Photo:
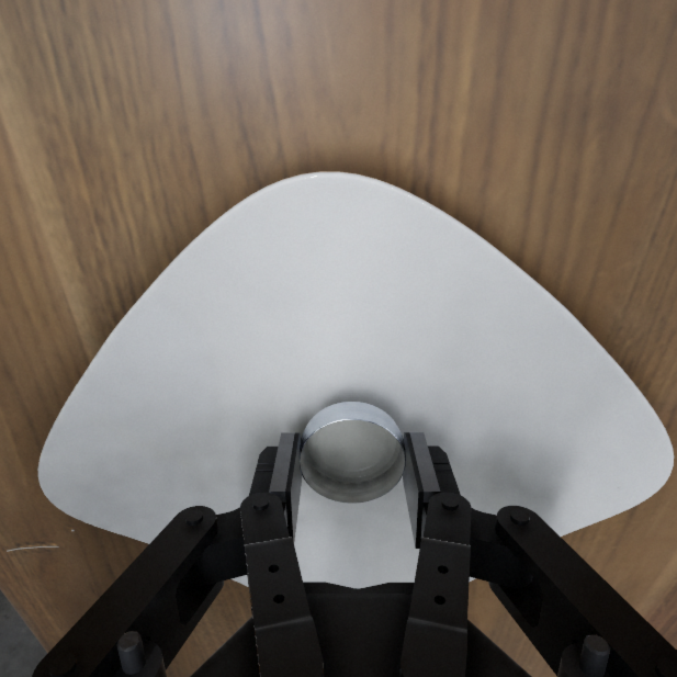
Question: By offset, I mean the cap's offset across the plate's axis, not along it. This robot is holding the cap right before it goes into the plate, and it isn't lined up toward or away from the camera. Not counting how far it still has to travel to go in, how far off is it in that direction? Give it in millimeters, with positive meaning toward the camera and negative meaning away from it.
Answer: +21 mm

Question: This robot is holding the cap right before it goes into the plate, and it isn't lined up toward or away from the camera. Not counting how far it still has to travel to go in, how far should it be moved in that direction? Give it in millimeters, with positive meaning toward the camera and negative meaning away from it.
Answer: -21 mm

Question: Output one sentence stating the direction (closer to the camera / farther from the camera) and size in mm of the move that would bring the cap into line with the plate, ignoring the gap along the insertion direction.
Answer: Move it 21 mm farther from the camera.

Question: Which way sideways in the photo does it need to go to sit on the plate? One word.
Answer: left

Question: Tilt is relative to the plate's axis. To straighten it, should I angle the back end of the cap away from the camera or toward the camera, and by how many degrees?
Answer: Away from the camera, 10 degrees
